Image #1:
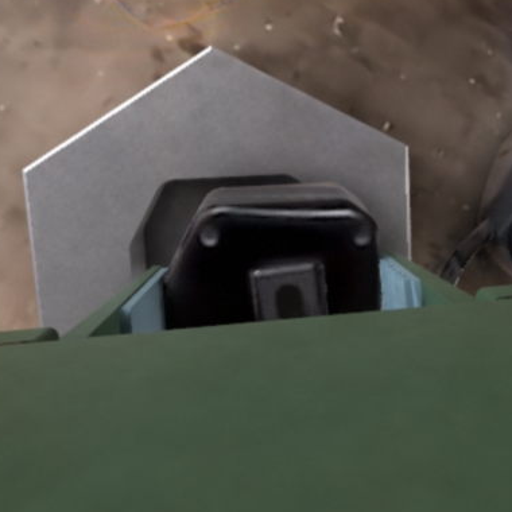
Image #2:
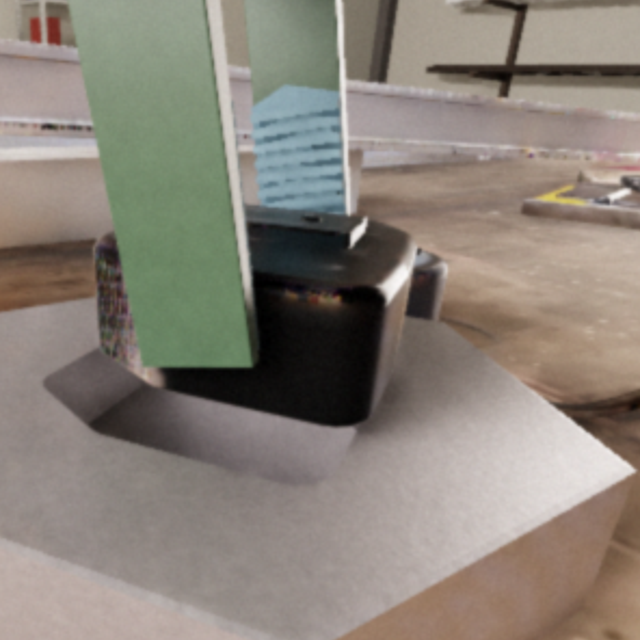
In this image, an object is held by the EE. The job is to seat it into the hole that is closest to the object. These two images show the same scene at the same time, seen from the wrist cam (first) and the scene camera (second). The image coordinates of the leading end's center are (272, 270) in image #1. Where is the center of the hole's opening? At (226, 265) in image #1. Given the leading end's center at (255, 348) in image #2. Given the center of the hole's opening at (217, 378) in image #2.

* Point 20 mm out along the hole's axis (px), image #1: (221, 289)
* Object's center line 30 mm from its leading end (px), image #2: (264, 229)
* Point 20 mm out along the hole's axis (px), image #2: (221, 296)
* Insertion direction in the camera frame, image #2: [-0.02, 0.89, 0.45]
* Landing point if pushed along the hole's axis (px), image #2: (254, 356)
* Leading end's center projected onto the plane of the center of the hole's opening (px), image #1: (272, 268)

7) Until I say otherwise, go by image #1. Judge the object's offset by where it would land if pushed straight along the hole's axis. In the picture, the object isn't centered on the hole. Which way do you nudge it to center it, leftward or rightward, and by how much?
Leftward, 18.4 mm

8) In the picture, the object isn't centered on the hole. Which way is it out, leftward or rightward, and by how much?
Rightward, 18.4 mm

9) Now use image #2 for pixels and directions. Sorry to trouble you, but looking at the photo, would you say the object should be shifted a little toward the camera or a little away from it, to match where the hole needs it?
toward

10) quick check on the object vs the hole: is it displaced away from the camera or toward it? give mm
away from the camera, 16.1 mm

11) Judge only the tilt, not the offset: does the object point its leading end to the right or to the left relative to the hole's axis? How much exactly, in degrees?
0°
